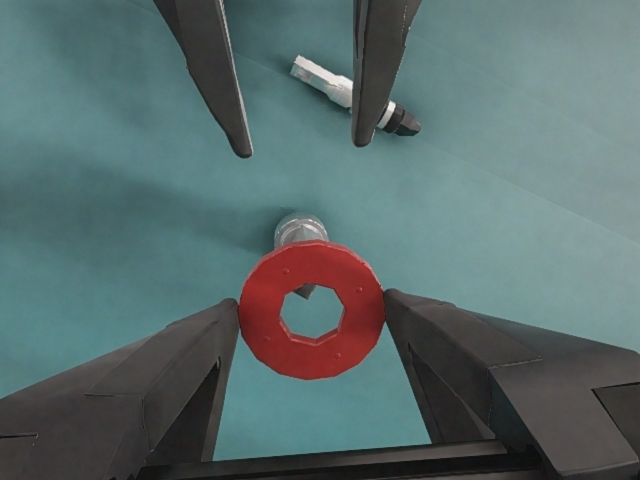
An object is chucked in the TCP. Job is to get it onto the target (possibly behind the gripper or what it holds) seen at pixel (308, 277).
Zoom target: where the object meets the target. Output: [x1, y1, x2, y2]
[220, 230, 420, 430]
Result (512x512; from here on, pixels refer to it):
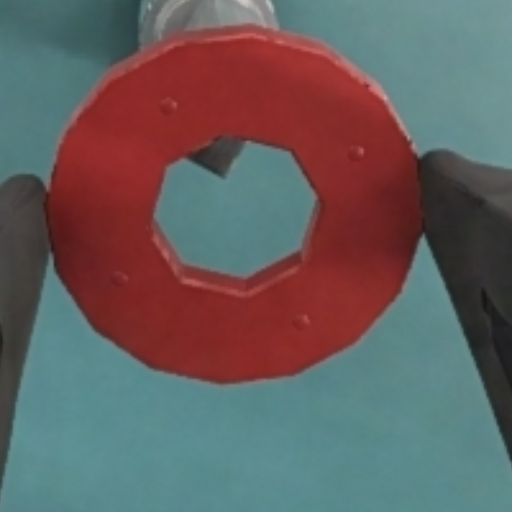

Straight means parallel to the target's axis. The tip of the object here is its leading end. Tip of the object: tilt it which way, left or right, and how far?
2.2° to the left

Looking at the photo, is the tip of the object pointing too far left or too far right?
It's pointing too far right.

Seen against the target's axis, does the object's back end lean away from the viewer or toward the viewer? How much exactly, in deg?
away, 1.8°

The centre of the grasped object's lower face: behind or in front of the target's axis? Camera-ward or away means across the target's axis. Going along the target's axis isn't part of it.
behind
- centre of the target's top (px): (225,120)
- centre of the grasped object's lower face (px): (234,200)
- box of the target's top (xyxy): [171, 61, 279, 178]
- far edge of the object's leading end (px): (265,363)
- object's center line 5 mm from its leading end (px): (236,217)
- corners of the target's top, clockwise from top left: (226,61), (279,91), (224,178), (171,149)
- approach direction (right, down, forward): [-0.08, -0.24, 0.97]
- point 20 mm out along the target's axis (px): (236,176)
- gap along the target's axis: 0.012 m
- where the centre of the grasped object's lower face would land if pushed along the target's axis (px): (228,164)
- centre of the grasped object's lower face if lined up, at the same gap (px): (231,153)
